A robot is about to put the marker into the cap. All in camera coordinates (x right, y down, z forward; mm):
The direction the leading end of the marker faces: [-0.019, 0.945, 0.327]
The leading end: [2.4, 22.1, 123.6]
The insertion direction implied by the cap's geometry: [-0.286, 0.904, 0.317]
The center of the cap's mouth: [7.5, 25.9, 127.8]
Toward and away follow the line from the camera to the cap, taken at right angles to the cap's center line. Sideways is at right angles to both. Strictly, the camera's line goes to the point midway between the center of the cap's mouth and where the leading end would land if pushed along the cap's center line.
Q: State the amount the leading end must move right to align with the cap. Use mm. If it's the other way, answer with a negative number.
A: +6

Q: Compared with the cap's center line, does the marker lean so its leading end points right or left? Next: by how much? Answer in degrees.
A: Right, 15°

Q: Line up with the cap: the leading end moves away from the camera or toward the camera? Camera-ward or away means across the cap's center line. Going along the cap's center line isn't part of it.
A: Away
